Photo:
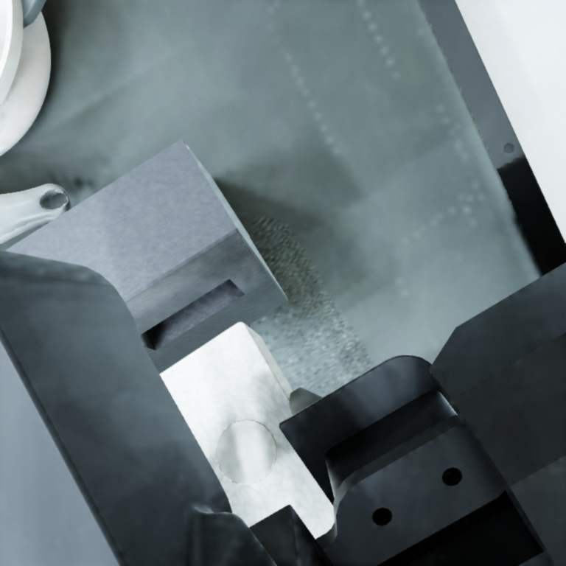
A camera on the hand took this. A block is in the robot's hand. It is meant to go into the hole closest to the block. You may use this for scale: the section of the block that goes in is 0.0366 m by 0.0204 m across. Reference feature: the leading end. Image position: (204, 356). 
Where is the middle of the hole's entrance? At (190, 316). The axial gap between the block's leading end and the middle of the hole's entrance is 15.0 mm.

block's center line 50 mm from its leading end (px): (280, 497)
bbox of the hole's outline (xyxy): [130, 278, 244, 350]
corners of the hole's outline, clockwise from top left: (130, 341), (229, 278), (244, 294), (155, 350)
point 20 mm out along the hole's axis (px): (218, 367)
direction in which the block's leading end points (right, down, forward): [-0.50, -0.78, 0.37]
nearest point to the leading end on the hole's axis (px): (211, 354)
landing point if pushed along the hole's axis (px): (183, 318)
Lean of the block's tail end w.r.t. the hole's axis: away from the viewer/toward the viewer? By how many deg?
toward, 4 deg
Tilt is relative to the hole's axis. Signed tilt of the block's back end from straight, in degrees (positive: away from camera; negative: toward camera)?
-4°
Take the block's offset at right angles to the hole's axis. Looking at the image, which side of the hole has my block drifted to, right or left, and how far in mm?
Left, 2.4 mm
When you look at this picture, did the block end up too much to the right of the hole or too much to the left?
left
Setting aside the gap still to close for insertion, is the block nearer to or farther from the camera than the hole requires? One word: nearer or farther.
nearer
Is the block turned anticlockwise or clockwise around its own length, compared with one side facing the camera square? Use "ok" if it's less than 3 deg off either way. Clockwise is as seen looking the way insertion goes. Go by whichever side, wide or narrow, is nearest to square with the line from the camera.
anticlockwise
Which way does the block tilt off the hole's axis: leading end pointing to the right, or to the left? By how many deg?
0 deg
